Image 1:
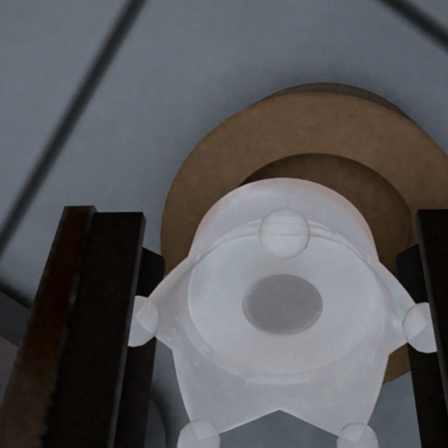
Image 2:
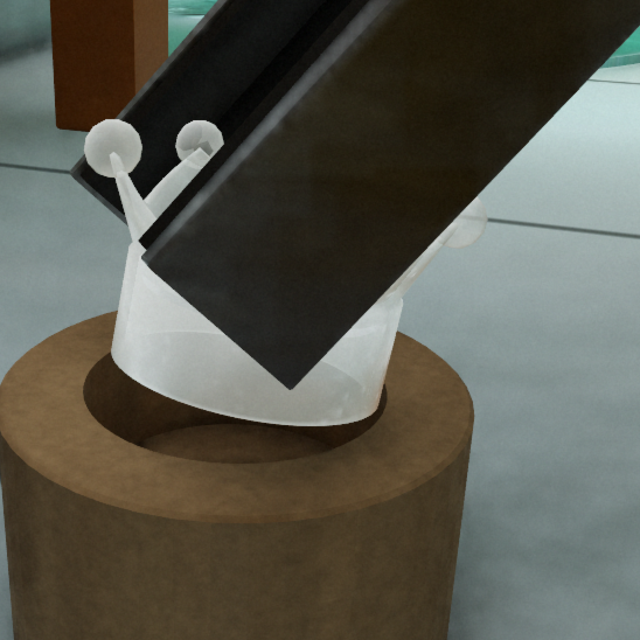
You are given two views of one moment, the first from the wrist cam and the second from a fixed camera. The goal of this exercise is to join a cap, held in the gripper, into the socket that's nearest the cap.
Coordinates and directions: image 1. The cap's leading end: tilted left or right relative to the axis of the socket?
Left

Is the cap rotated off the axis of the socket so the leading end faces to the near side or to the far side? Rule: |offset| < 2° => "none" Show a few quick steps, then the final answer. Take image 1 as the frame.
If it were straight, the cap would be seen about 23° from end-on
It's seen about 34° from end-on
Its tail end leans 34 - 23 = 11° to the far side, so its leading end points to the near side
So: Near side
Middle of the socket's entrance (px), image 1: (315, 254)
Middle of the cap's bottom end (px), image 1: (283, 260)
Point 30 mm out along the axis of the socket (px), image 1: (306, 321)
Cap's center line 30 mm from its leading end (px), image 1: (280, 367)
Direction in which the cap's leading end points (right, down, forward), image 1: [-0.01, -0.40, 0.92]
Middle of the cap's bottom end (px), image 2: (245, 373)
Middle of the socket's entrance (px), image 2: (235, 384)
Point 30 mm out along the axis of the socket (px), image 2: (239, 191)
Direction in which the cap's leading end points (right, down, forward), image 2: [-0.19, 0.95, 0.25]
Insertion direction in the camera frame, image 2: [-0.02, 0.92, 0.39]
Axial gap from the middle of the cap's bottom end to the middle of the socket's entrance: 5.0 mm
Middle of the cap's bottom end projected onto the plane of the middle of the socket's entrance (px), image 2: (244, 404)
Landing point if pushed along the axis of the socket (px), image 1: (286, 251)

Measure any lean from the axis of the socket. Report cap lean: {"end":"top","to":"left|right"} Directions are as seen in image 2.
{"end":"top","to":"right"}

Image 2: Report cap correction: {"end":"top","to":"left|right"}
{"end":"top","to":"left"}
